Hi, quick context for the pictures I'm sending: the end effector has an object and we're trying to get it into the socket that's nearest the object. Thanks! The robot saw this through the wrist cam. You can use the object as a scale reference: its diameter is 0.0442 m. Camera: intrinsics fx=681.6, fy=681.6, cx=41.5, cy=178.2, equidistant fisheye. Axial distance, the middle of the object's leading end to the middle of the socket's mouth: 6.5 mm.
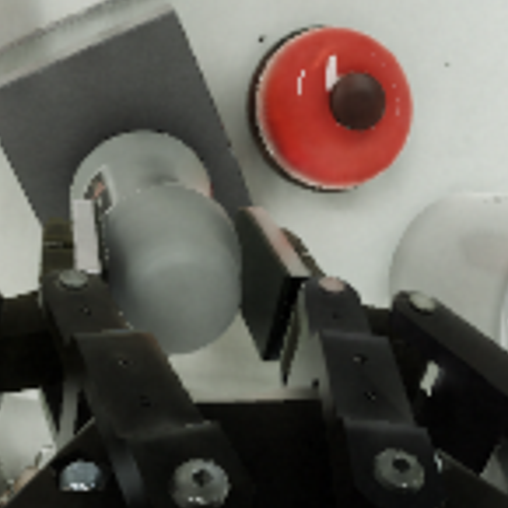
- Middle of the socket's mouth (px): (142, 197)
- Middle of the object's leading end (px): (140, 199)
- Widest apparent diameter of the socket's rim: 141 px
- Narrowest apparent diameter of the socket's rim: 131 px
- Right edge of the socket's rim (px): (212, 190)
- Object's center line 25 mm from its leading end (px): (152, 229)
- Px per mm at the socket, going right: 3.1
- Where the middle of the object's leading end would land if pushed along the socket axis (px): (139, 191)

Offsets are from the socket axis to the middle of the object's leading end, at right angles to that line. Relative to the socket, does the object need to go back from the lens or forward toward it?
Back from the lens, 2 mm.

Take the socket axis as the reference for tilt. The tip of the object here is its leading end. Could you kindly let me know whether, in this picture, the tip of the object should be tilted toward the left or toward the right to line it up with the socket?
The tip should be tilted toward the right.

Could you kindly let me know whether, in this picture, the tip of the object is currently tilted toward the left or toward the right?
The tip is tilted toward the left.

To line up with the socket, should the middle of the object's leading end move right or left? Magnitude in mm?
1 mm right
